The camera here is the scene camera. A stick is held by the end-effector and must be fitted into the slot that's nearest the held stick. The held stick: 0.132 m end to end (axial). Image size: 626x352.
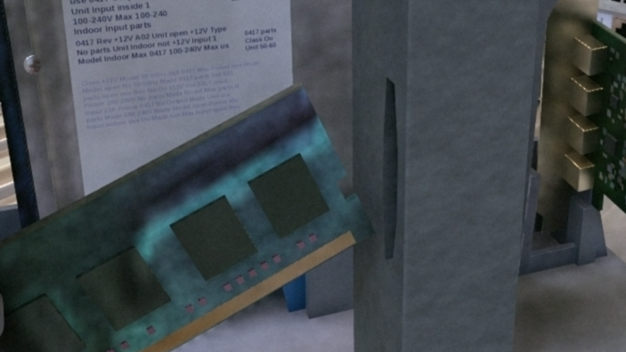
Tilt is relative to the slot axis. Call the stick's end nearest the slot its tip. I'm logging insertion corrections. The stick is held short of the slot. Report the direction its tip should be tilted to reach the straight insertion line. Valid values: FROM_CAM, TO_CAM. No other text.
FROM_CAM
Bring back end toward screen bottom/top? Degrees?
Toward screen top, 20°
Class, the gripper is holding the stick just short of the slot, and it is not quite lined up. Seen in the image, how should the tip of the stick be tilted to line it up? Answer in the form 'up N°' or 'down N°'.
down 20°
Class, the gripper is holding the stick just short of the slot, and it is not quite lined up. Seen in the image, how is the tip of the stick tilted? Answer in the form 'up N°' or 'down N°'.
up 20°
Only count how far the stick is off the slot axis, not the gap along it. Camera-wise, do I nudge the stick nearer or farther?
nearer
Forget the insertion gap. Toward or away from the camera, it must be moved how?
Toward the camera
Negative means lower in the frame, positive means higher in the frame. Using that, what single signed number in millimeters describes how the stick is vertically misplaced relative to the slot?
+4 mm
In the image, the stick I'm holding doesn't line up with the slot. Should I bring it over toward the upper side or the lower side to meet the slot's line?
lower
